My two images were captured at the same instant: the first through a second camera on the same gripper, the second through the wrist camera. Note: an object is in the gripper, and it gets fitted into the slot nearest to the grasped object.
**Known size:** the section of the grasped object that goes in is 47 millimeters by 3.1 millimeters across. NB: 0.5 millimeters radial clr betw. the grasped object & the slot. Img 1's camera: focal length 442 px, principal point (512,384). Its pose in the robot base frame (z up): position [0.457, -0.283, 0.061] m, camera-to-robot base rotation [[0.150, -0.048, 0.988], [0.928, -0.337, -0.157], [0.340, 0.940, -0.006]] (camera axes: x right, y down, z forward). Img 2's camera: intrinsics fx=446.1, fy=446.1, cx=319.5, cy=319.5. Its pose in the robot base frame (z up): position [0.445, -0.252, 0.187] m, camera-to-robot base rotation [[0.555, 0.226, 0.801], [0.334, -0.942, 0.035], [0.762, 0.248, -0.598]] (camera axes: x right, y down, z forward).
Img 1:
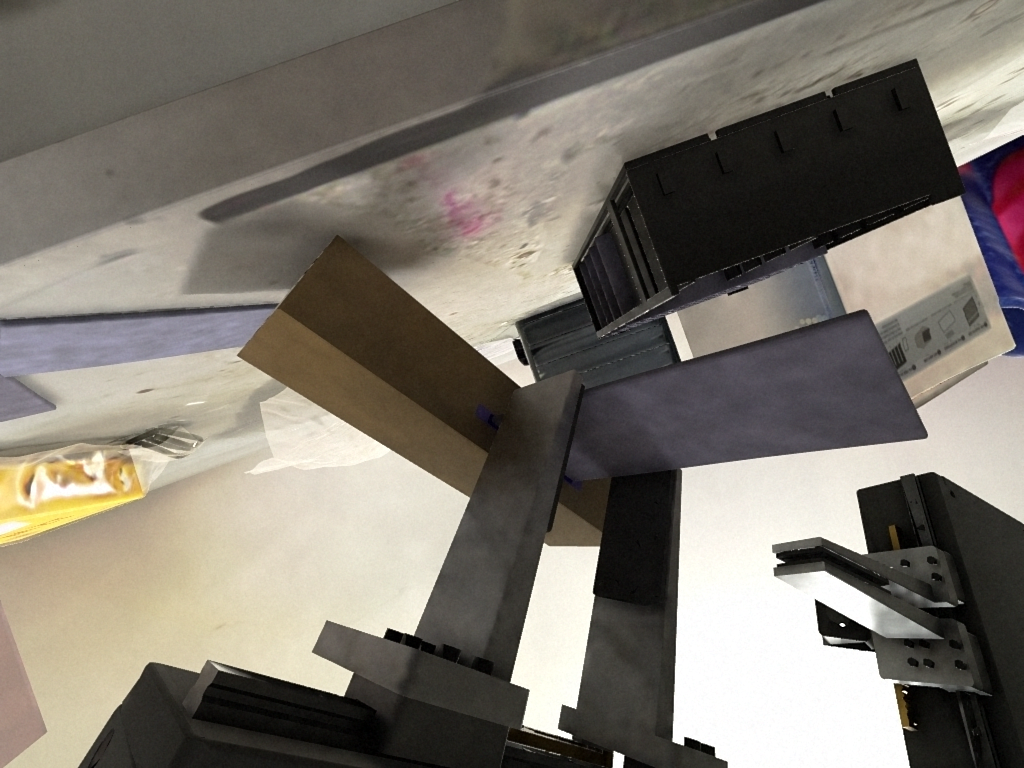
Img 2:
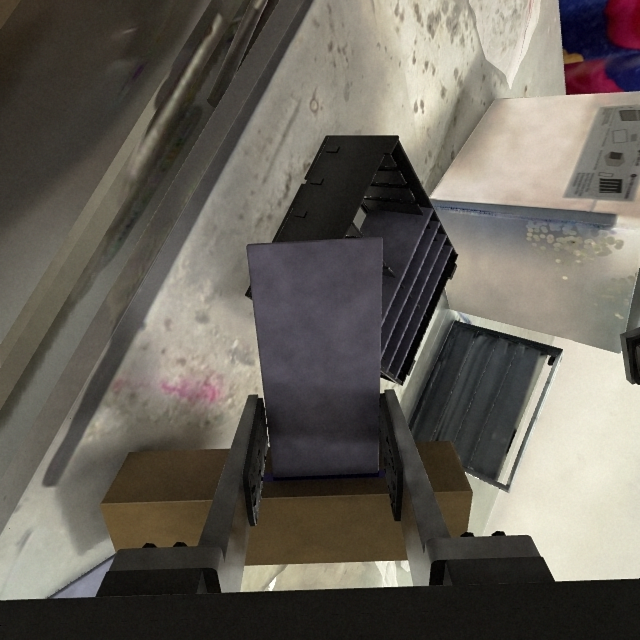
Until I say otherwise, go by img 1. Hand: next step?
It's lined up and straight, so push it straight in.
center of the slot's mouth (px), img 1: (533,451)
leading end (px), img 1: (535,450)
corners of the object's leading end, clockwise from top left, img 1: (492,415), (574,475), (572,481), (490,422)
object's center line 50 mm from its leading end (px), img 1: (654,427)
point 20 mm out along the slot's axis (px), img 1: (574,442)
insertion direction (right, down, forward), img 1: [-0.68, 0.25, 0.69]
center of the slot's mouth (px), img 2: (325,475)
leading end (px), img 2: (325,474)
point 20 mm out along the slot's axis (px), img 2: (324,440)
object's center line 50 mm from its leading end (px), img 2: (321,380)
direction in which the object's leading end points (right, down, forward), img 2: [0.04, 0.90, 0.43]
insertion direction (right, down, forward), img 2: [0.04, 0.90, 0.42]
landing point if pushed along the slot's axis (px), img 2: (325,475)
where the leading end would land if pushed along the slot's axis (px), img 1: (533,451)
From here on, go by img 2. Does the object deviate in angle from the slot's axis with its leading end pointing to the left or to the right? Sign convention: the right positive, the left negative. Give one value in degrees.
0
